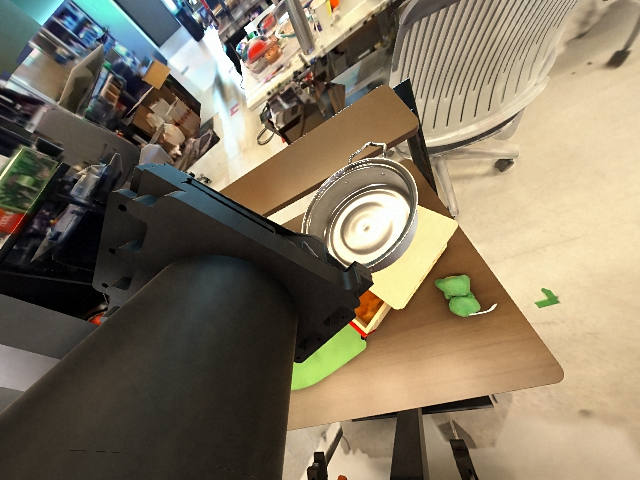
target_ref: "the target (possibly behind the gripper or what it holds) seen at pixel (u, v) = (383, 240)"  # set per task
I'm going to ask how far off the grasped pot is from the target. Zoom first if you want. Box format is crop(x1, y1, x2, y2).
crop(240, 120, 530, 410)
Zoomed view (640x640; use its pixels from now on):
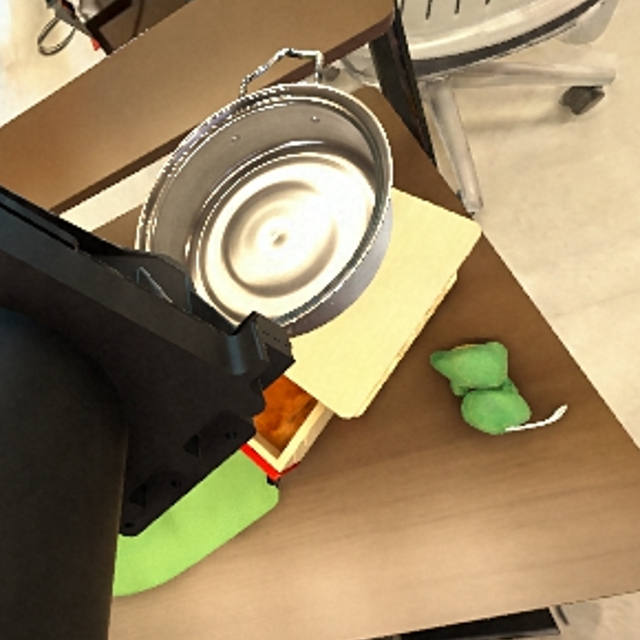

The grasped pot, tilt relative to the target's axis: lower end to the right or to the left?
Right

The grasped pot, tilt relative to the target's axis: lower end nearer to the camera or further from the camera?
Nearer

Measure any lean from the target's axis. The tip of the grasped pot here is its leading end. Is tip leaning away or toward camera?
toward

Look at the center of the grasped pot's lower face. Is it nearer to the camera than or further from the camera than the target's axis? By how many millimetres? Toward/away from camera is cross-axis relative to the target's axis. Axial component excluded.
31.1 mm nearer

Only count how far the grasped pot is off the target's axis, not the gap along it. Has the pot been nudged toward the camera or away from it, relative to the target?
Toward it
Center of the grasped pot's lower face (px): (276, 237)
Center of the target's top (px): (315, 265)
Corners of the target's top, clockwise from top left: (289, 144), (488, 225), (349, 423), (181, 296)
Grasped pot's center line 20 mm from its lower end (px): (252, 215)
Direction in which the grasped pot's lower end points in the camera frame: [0.61, 0.37, 0.71]

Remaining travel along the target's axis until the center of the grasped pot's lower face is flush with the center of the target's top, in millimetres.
Can't tell exactly from this far: probably 128 to 161 mm. A closer look would help.
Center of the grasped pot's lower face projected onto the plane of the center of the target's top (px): (317, 311)
